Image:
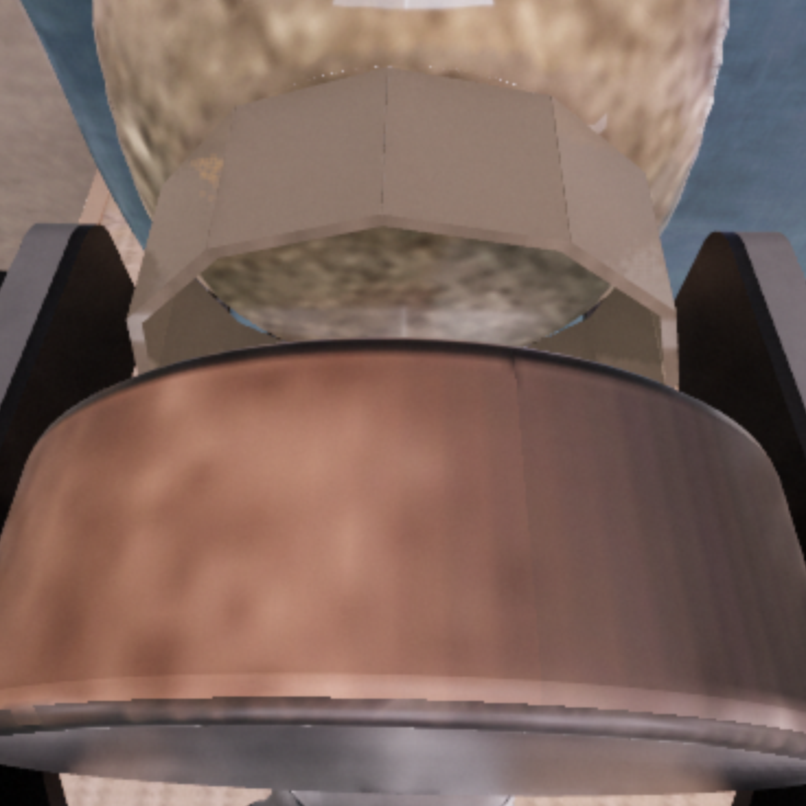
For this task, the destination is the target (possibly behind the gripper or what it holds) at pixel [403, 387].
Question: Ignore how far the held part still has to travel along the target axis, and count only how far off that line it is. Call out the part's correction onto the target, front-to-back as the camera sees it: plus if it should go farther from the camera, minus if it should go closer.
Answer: +3.0 mm

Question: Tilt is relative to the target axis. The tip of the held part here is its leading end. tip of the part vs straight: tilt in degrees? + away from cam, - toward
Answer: +3°

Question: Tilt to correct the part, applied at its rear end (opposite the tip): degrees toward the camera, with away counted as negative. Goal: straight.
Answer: -3°

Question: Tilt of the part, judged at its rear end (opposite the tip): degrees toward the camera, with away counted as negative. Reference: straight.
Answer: 3°
